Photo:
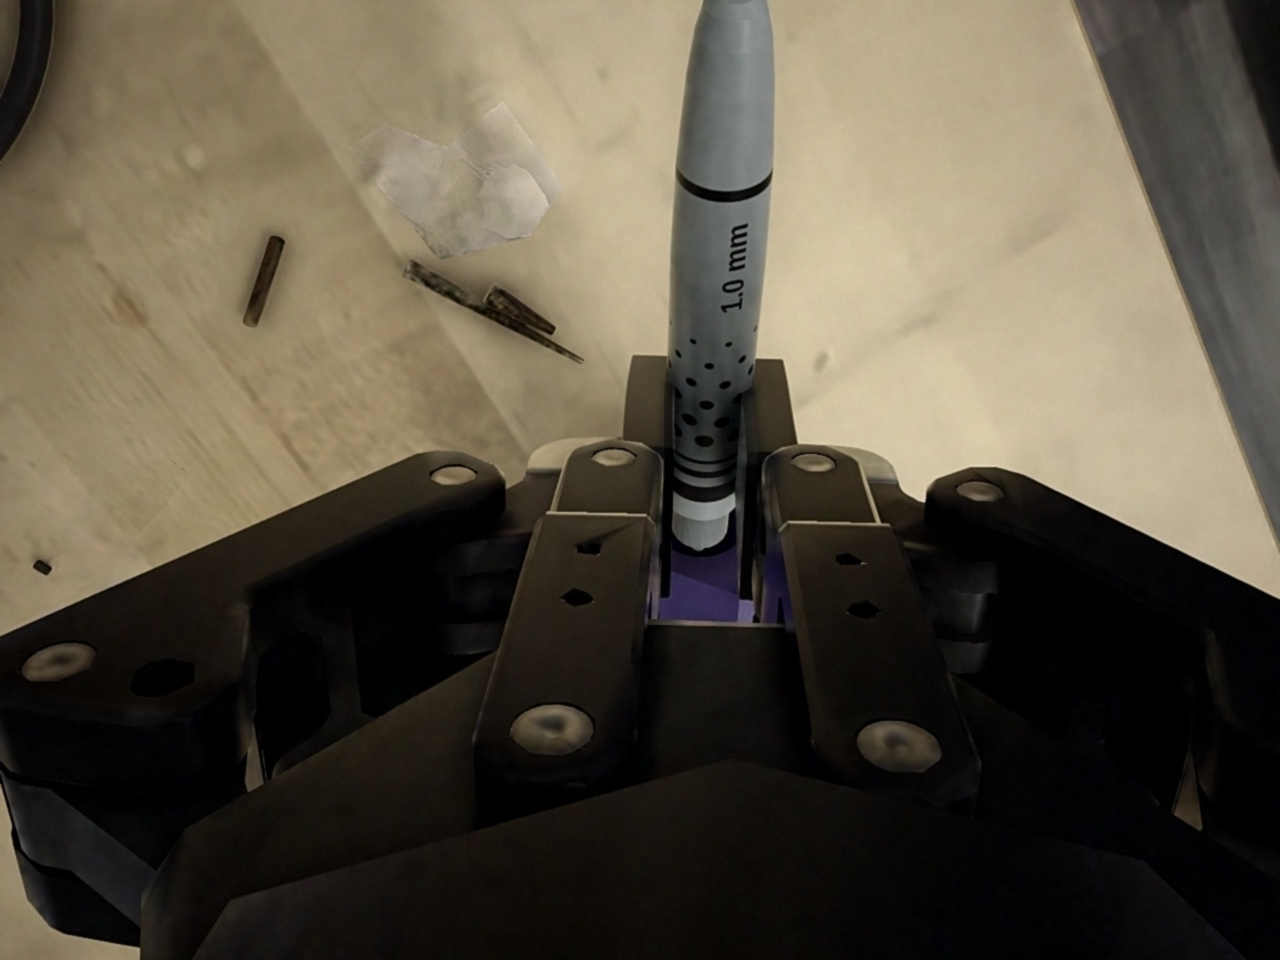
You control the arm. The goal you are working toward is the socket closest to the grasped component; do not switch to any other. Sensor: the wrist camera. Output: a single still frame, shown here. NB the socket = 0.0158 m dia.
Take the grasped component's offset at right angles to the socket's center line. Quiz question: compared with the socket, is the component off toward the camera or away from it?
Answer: Toward it
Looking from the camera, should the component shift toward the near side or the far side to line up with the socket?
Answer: Far side
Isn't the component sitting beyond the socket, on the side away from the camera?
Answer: No
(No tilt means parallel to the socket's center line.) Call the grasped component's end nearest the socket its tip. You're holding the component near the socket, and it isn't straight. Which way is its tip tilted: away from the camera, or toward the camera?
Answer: away
